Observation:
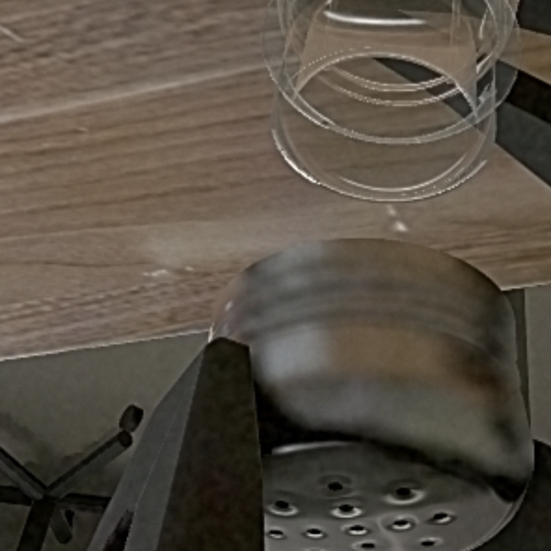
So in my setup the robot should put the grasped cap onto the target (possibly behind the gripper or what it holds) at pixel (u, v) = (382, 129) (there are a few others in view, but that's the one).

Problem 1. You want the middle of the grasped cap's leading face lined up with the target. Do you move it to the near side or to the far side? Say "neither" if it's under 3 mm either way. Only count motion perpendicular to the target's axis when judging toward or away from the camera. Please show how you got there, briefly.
Leading end at [364, 332], target at [382, 129]
Gap along the axis ≈ 30.1 mm
Pushed straight on, it lands at [383, 138]
Its miss has a component of 9.6 px to the far side
Scale that way ≈ 5.3 px/mm
Offset = 9.6 / 5.3 = 1.8 mm
Answer: neither

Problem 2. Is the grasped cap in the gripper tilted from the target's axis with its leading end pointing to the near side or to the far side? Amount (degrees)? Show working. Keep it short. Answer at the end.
If it were straight, the grasped cap would be seen about 57° from end-on
It's seen about 57° from end-on
Its rear end leans 57 - 57 = 0°
Answer: 0 deg

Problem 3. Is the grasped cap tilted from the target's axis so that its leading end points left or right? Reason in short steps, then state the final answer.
Leading end at [364, 332]
20 mm back along its center line: [357, 513]
If it were straight, that would be at [345, 513]
The difference has a component of 12.1 px right
At about 10.53 px/mm, that's 12.1 / 10.53 = 1.1 mm
Its rear end leans asin(1.1 / 20) = 3° that way, so its leading end points left
Answer: Left

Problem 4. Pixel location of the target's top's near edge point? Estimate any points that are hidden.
[391, 41]

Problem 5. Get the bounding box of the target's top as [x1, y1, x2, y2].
[270, 42, 495, 203]

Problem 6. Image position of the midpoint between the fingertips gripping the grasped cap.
[362, 418]

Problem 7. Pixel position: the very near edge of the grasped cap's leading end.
[374, 236]

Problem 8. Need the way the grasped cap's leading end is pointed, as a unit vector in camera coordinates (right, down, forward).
[-0.01, -0.67, 0.74]

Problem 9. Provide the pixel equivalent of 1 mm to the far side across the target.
5.4

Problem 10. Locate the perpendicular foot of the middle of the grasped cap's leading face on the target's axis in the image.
[362, 322]
